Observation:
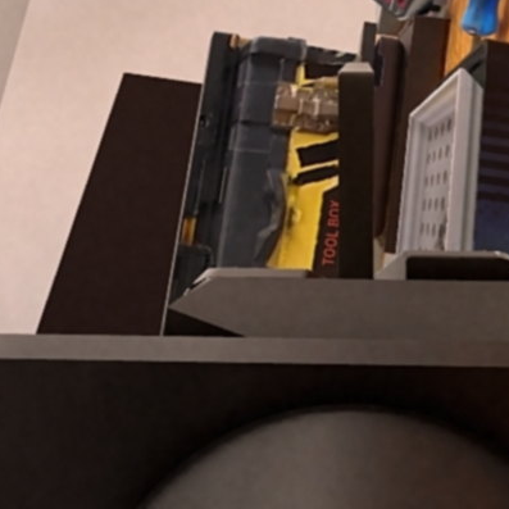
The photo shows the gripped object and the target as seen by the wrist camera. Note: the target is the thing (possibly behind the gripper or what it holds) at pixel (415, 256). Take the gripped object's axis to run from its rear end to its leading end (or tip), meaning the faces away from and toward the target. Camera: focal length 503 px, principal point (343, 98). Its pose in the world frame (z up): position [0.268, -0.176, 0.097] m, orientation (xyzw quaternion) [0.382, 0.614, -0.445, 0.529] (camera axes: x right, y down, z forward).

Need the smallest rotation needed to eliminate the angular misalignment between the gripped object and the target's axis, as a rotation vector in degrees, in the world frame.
[-2, -9, 0]
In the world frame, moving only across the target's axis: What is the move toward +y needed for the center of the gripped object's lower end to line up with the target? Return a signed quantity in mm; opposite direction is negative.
-2.9
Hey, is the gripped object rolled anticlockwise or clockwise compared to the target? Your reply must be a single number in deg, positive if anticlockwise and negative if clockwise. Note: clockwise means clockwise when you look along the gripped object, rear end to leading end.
-19.0
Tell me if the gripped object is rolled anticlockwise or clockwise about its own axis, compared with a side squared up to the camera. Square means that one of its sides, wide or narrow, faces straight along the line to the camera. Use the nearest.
clockwise
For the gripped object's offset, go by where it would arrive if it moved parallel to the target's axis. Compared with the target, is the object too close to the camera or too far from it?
Too close
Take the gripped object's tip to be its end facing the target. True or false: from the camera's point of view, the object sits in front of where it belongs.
True
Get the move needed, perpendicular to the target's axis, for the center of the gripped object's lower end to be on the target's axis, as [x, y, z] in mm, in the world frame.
[2.1, -2.9, 0.0]
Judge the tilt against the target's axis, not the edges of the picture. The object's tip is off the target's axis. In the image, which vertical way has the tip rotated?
Up
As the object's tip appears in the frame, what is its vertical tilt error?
Tip tilted up
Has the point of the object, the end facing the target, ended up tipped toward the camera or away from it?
Toward the camera
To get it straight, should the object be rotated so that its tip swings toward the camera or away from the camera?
Away from the camera
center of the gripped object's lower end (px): (370, 250)
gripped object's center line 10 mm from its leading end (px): (343, 250)
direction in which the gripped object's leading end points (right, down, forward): [1.00, 0.00, -0.03]
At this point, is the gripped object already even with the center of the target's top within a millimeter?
no
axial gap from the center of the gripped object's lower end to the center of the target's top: 18.0 mm
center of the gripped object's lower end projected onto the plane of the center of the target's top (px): (417, 256)
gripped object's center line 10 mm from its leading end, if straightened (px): (343, 247)
